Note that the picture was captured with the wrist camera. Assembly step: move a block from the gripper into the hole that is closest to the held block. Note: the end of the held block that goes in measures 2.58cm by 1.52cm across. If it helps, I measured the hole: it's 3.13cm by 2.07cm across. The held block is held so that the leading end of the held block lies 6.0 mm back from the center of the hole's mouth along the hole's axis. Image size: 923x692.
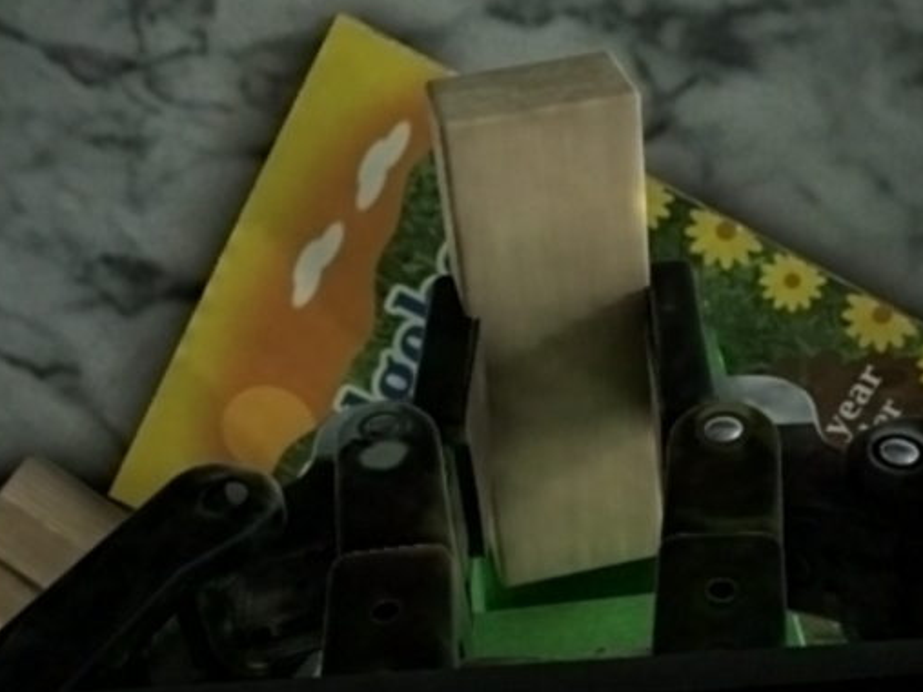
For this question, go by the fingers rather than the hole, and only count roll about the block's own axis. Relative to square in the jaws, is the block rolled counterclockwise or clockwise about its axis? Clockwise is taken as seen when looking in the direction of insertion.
counterclockwise
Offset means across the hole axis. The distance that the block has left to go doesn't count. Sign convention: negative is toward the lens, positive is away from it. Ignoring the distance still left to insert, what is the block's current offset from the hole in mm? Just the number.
-2.8
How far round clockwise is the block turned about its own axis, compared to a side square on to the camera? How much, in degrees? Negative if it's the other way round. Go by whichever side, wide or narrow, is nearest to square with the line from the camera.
-7
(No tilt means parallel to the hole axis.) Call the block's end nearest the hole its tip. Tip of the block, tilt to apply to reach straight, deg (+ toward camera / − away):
14°
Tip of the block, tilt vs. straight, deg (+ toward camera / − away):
-14°
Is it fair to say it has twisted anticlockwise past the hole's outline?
Yes
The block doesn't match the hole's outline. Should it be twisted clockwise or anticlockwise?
clockwise
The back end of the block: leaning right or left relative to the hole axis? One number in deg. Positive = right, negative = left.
+1
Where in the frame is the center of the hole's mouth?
[569, 569]
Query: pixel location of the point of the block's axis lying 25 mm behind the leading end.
[558, 412]
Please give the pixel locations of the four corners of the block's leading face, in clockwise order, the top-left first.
[487, 529], [641, 496], [665, 556], [502, 592]
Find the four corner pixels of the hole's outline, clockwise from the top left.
[475, 550], [663, 527], [671, 591], [466, 615]
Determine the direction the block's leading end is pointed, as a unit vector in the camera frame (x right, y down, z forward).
[0.09, 0.85, 0.52]
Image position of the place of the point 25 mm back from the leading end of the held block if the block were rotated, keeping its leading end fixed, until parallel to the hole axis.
[552, 393]
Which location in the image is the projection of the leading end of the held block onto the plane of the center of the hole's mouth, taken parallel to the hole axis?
[579, 576]
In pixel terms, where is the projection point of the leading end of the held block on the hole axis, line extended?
[564, 535]
